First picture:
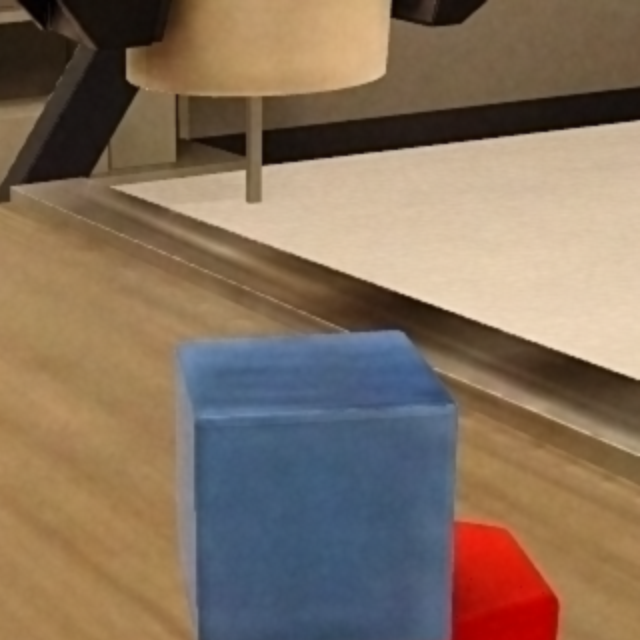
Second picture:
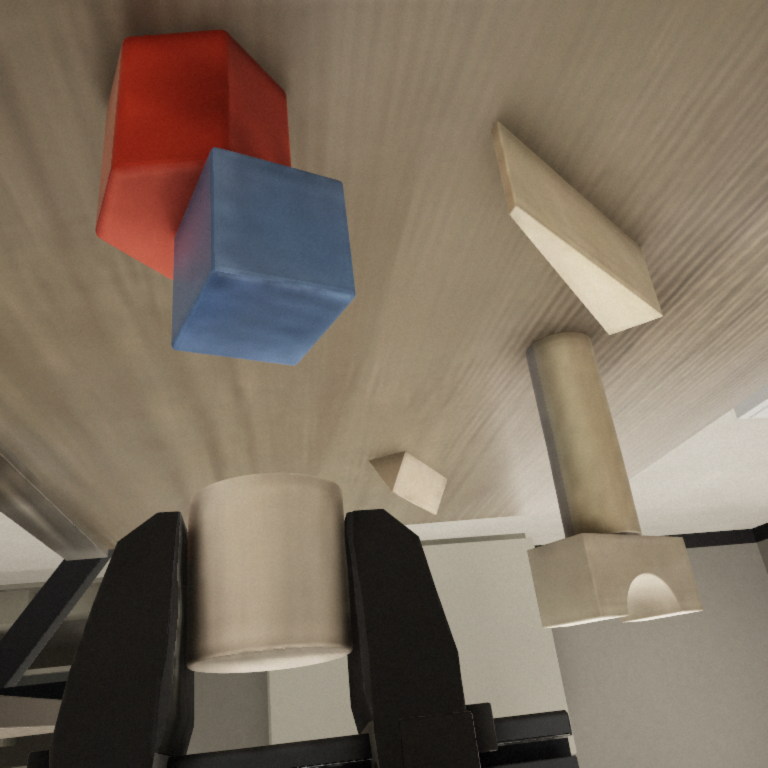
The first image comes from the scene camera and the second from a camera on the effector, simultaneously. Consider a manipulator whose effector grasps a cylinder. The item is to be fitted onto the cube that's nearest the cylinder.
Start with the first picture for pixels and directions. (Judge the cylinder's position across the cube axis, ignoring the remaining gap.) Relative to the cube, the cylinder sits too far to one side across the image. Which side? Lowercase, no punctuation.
left
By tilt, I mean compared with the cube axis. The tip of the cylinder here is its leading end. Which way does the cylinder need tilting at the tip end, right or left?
Right
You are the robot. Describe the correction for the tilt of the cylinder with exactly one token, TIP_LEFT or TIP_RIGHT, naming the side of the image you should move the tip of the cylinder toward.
TIP_RIGHT
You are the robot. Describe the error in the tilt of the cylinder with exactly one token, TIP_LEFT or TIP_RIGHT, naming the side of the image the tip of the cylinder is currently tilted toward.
TIP_LEFT
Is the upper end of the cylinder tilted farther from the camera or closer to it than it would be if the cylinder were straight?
closer
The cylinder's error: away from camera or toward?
Away from the camera.
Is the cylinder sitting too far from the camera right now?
Yes
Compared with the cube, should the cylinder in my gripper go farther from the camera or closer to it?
It should go closer to the camera.
